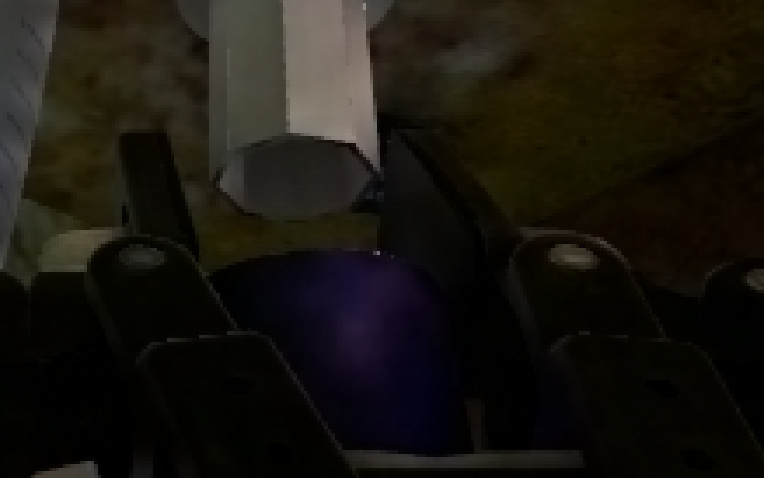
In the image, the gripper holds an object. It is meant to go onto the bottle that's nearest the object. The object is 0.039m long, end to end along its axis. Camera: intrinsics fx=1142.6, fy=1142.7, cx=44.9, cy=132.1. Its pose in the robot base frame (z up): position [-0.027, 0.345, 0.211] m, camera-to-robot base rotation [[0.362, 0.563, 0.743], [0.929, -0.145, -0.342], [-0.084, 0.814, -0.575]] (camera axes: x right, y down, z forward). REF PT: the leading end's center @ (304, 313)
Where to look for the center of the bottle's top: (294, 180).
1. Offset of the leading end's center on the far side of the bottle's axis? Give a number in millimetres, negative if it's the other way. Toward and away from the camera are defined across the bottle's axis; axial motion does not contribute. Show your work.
Leading end at (304, 313), bottle at (294, 180)
Gap along the axis ≈ 20.8 mm
Pushed straight on, it lands at (297, 181)
Its miss has a component of 0.4 px away from the camera
Scale that way ≈ 3.85 px/mm
Offset = 0.4 / 3.85 = 0.1 mm
Answer: 0.1

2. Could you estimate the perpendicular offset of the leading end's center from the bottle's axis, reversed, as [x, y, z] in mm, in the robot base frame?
[-0.2, -0.4, 0.0]

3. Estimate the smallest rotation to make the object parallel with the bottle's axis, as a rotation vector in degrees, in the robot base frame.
[4, -1, 0]

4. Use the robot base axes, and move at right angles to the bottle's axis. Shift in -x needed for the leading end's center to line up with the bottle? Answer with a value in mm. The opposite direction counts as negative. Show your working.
Move right ≈ -0.4 mm, along [0.17, 0.99, 0.00]
Move away from the camera ≈ -0.1 mm, along [0.99, -0.17, 0.00]
x: -0.4 × 0.17 + -0.1 × 0.99 = -0.2 mm
Answer: 0.2

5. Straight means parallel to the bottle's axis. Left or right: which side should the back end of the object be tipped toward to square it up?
Left

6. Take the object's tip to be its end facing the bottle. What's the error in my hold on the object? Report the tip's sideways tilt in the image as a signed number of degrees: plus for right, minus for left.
-4°

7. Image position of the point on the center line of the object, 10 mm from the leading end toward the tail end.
(314, 384)

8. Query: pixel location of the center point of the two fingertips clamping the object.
(271, 185)

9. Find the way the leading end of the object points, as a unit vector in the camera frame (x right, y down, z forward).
[0.01, -0.81, 0.59]

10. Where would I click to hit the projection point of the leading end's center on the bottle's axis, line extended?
(301, 313)
